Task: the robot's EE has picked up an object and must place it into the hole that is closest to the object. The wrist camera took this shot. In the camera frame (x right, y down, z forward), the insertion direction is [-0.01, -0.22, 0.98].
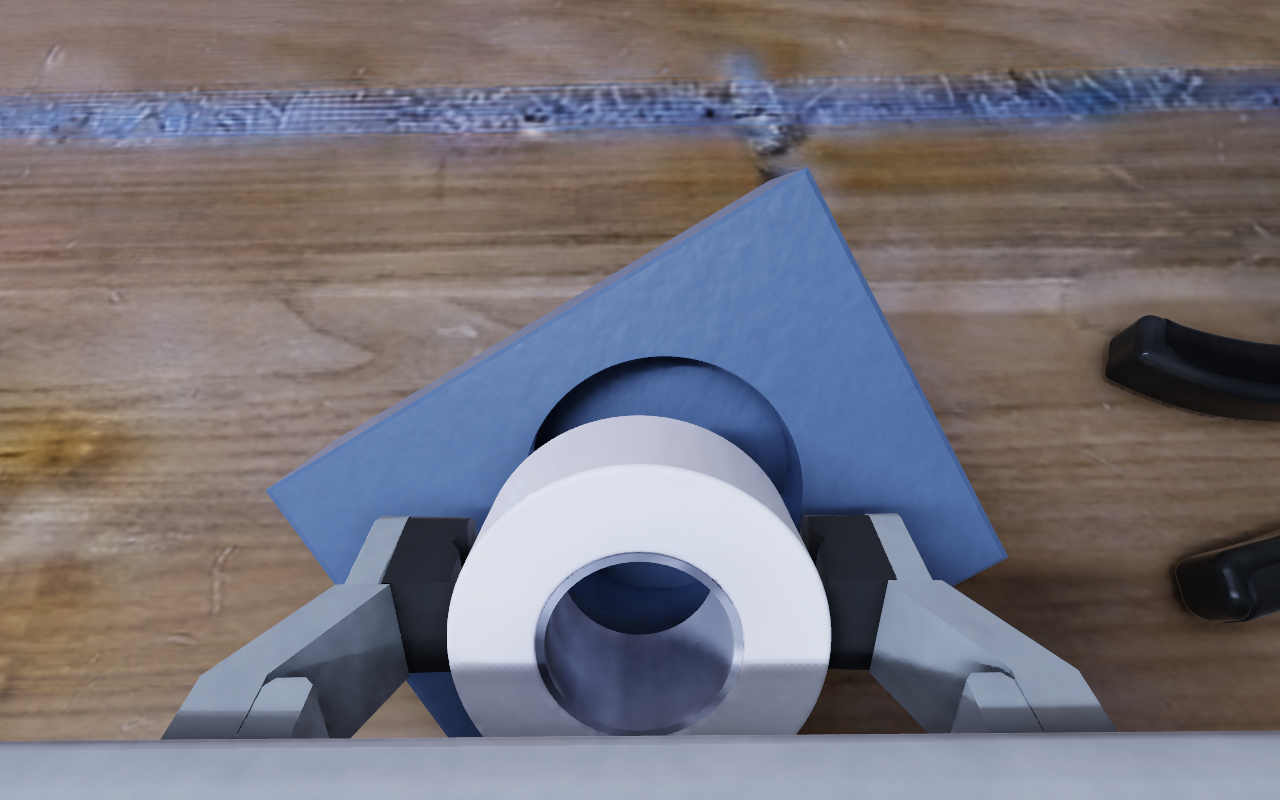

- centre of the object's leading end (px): (638, 565)
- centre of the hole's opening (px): (663, 494)
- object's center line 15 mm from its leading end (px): (639, 611)
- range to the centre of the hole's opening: 14.7 cm
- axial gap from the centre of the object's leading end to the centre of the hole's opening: 19.5 mm
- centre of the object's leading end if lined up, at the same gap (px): (668, 534)
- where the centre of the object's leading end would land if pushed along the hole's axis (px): (637, 522)
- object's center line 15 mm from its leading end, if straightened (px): (640, 608)
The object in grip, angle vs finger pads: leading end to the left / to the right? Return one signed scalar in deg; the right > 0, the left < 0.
0
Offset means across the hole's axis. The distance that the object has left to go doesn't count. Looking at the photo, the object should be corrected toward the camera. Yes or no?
Yes
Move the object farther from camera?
No
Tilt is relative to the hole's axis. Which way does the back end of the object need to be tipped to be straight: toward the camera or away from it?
The back end needs to be tipped toward the camera.
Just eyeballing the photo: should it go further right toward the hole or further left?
It should go further right.
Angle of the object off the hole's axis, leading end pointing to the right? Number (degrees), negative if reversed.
1
